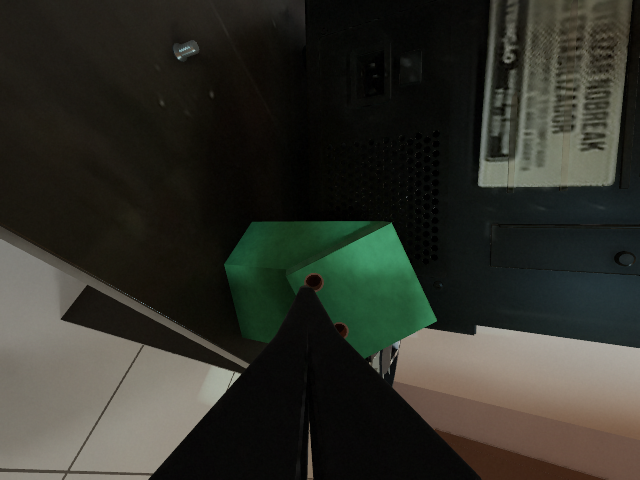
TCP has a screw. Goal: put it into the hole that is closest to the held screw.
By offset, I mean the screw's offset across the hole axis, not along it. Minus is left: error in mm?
-3.8 mm
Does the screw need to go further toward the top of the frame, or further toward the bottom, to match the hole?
Further toward the top
